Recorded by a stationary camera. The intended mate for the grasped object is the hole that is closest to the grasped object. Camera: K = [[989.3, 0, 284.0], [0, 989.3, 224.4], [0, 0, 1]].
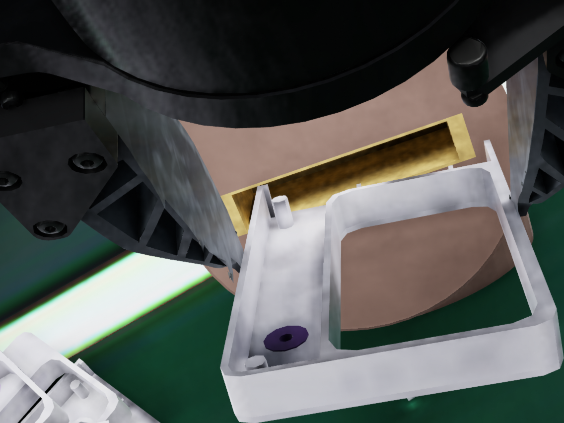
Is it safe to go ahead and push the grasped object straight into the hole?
No. Roll the grasped object 8 degrees counterclockwise, as seen from its tail end. Move the grasped object 9 mm left and 3 mm away from the camera. Then slide it straight in.
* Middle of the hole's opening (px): [344, 177]
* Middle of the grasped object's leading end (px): [375, 181]
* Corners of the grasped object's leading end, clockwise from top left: [257, 186], [489, 139], [495, 176], [266, 221]
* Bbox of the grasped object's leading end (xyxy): [257, 139, 495, 221]
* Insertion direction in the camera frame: [0.04, -0.40, 0.92]
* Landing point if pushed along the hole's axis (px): [373, 164]
